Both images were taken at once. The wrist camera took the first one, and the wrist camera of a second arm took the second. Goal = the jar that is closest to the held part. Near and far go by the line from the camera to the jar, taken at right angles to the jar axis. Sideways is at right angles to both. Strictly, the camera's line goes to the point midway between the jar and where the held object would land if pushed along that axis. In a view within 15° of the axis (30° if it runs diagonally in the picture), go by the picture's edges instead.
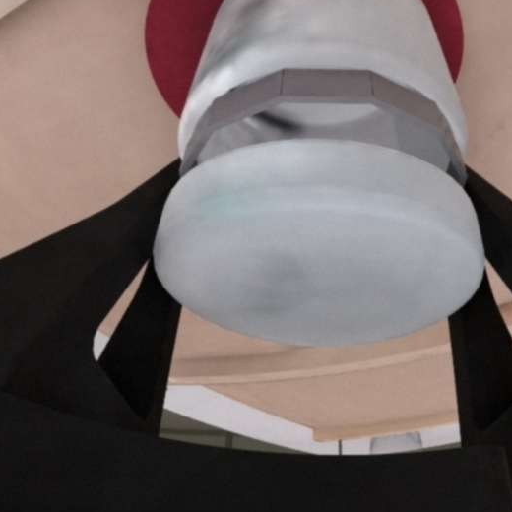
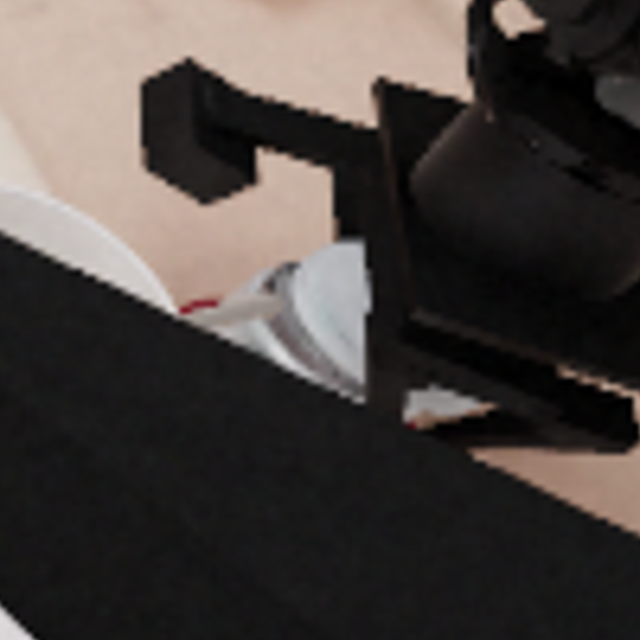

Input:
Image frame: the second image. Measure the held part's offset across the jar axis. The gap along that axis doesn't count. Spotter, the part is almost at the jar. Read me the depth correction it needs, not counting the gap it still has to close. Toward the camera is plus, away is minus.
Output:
+4.3 mm
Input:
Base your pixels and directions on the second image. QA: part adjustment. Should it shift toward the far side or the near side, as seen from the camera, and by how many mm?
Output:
Near side, 4.3 mm
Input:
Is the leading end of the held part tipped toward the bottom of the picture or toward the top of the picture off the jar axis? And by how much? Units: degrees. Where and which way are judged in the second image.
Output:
1° up
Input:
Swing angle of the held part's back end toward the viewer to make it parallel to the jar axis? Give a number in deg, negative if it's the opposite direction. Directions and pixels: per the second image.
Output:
-1
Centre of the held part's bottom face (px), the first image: [319, 246]
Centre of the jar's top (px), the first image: [323, 201]
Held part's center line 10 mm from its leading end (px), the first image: [318, 290]
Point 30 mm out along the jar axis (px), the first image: [324, 351]
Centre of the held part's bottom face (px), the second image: [388, 330]
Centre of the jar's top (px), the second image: [353, 325]
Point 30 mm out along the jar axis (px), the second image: [404, 285]
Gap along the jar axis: 4.9 mm
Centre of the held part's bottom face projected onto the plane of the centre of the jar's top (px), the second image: [379, 336]
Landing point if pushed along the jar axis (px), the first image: [319, 225]
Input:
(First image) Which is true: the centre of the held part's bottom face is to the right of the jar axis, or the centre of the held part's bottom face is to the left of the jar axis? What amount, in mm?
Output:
0.8 mm left
